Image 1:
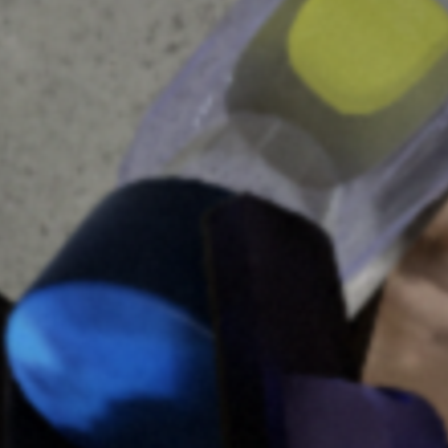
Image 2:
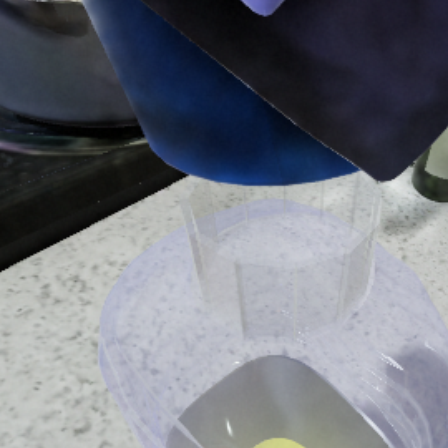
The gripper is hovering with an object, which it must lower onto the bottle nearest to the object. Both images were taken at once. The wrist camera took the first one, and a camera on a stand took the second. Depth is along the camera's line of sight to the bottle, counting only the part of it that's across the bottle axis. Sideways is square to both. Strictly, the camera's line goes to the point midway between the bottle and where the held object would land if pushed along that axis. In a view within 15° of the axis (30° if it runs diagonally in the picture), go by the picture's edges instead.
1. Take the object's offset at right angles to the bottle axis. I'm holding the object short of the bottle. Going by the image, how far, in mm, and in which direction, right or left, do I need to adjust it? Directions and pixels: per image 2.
2 mm, left
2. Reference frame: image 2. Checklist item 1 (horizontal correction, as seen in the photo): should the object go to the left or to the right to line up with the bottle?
Left
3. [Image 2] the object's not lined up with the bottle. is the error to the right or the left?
to the right
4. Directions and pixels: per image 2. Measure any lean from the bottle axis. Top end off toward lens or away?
away
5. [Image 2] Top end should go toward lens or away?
toward
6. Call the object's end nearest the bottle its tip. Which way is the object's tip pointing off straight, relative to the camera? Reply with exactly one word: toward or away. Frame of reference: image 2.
toward
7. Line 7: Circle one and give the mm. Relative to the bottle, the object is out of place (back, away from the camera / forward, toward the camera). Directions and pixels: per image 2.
Forward, toward the camera, 2 mm
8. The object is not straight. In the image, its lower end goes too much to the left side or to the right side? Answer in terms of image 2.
right
